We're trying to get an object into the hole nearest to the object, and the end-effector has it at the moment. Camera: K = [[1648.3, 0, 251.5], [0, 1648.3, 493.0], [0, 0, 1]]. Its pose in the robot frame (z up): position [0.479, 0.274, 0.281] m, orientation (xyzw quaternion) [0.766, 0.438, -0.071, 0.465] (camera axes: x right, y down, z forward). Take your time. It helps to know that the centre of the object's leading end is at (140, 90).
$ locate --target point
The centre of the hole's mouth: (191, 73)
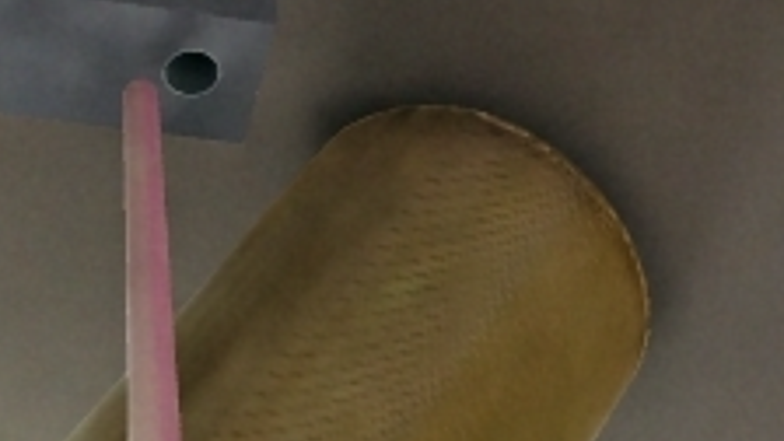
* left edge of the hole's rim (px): (164, 74)
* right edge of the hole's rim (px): (218, 71)
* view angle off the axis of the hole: 39°
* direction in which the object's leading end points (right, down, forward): [-0.07, -0.68, 0.73]
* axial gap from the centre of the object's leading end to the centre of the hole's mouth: 0.0038 m
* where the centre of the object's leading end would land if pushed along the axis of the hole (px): (139, 73)
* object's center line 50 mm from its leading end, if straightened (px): (152, 331)
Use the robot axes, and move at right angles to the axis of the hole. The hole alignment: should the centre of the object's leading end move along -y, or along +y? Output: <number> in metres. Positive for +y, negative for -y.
0.0044
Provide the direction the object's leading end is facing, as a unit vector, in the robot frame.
[-0.32, -0.48, -0.81]
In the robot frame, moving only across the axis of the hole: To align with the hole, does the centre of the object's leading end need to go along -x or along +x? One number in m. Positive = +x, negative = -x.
0.0049
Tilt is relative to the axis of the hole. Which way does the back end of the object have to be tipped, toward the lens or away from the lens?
Away from the lens
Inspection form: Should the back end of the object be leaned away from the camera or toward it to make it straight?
The back end should be leaned 11° away from the camera.
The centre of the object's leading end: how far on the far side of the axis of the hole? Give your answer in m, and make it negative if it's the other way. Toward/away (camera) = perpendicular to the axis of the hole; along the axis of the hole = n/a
-0.0005
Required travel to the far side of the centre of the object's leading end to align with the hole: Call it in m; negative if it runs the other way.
0.0005
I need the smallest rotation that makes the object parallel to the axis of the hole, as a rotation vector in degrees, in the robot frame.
[6, 6, -6]
